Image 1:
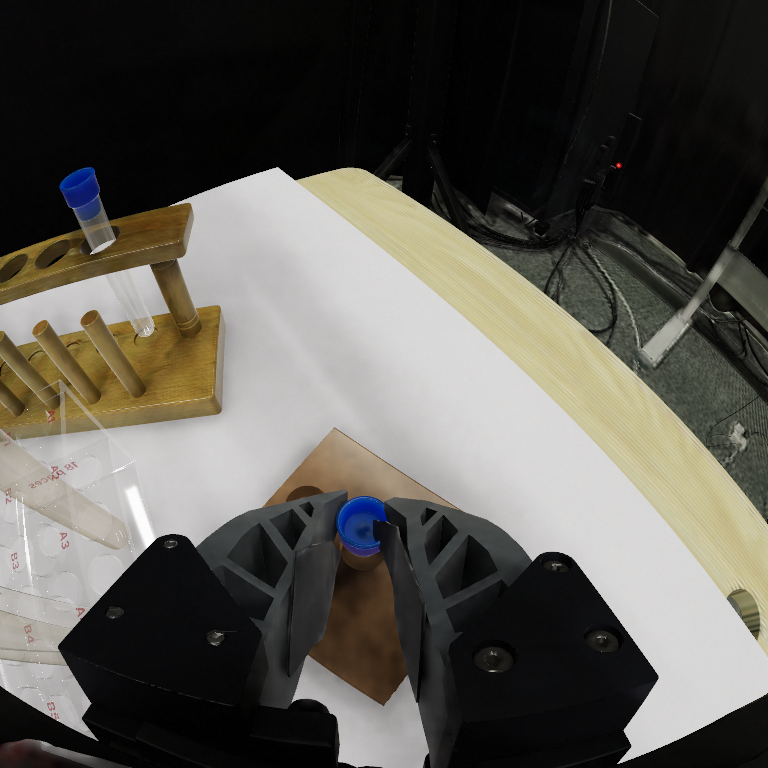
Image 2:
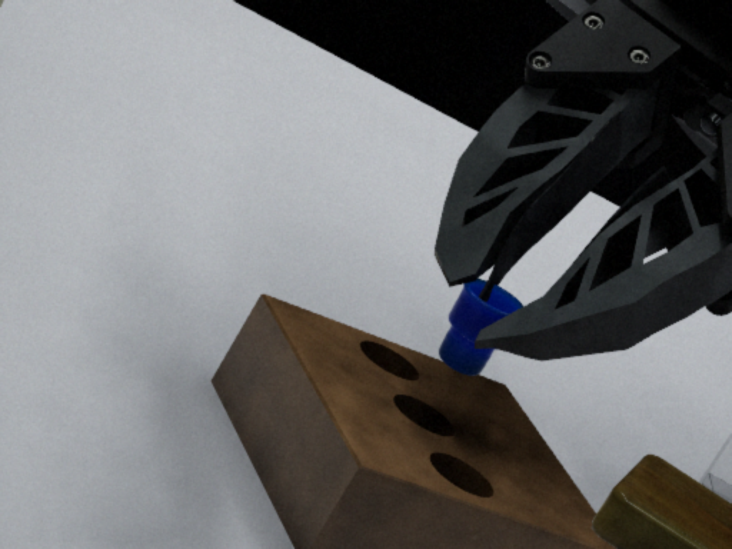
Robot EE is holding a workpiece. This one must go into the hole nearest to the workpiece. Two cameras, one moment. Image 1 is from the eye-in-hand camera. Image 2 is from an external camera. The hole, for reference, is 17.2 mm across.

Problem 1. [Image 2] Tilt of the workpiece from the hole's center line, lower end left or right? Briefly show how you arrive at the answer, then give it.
Lower end at (457, 364)
10 mm back along its center line: (477, 330)
If it were straight, that would be at (478, 330)
The difference has a component of 1.6 px left
At about 4.18 px/mm, that's 1.6 / 4.18 = 0.4 mm
Its tail end leans asin(0.4 / 10) = 2° that way, so its lower end points right
Answer: right
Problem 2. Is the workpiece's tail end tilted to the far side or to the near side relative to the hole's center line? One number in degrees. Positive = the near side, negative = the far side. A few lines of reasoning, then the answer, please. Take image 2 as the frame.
If it were straight, the workpiece would be seen about 73° from end-on
It's seen about 69° from end-on
Its tail end leans 73 - 69 = 4° to the near side, so its lower end points to the far side
Answer: 4
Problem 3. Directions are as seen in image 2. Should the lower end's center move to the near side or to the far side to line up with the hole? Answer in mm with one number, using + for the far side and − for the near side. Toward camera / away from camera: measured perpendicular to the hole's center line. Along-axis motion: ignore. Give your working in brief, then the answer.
Lower end at (457, 364), hole at (424, 415)
Gap along the axis ≈ 15.2 mm
Pushed straight in, it lands at (426, 415)
Its miss has a component of 1.2 px to the far side
Scale that way ≈ 1.32 px/mm
Offset = 1.2 / 1.32 = 0.9 mm
Answer: -0.9
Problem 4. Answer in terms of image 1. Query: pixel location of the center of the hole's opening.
(363, 547)
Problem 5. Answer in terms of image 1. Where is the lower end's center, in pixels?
(363, 541)
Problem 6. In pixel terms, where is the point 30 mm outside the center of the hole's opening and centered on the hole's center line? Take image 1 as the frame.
(364, 527)
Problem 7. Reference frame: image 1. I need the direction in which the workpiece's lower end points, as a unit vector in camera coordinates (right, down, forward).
[-0.07, 0.64, 0.76]
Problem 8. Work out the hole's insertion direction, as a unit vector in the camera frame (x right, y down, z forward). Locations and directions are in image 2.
[-0.49, 0.82, 0.28]
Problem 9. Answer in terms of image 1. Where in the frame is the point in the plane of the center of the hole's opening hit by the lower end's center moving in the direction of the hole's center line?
(363, 550)
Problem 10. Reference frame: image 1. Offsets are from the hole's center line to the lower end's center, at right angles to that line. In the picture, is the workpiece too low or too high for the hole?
It's too low in the picture.
